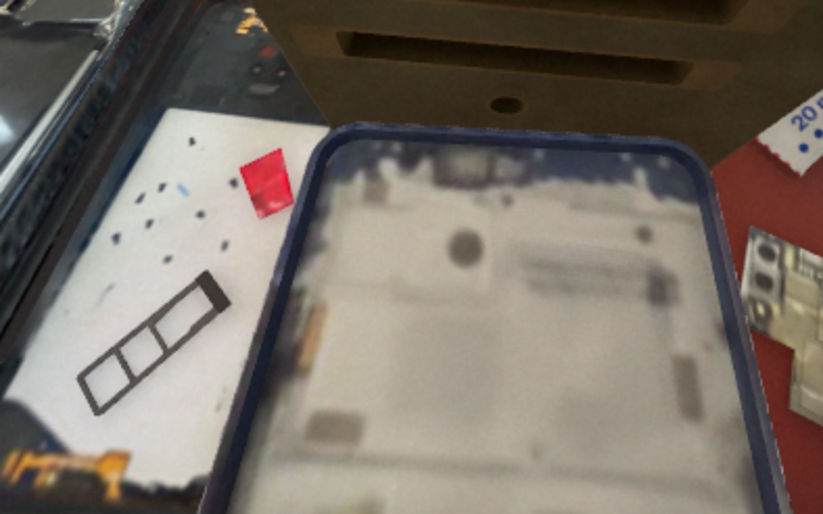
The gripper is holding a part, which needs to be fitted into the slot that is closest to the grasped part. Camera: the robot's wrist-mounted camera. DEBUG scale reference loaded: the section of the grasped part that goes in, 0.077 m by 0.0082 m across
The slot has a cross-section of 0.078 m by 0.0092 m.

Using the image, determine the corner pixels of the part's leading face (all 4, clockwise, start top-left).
[338, 117], [687, 135], [671, 152], [350, 135]

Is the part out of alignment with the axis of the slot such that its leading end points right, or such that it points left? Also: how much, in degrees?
left, 1 deg

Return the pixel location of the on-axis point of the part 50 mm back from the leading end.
[499, 450]

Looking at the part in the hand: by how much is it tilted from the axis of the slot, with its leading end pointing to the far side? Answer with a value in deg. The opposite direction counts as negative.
+1

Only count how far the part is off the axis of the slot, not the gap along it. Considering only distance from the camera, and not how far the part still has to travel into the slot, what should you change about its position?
Move it closer to the camera

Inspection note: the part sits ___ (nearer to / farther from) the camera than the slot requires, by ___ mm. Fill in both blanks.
Farther from, 2 mm

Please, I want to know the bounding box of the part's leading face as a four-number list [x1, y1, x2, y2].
[338, 117, 687, 152]

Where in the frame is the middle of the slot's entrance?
[514, 59]

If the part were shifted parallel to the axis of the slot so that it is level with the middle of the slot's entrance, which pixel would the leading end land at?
[514, 65]

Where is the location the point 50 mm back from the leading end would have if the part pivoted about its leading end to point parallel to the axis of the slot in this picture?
[494, 447]

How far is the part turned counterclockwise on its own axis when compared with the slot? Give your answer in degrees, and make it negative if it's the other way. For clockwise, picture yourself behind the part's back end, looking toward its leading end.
+3

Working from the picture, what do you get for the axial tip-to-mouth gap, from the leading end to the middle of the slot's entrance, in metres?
0.018 m

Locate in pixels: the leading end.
[511, 135]
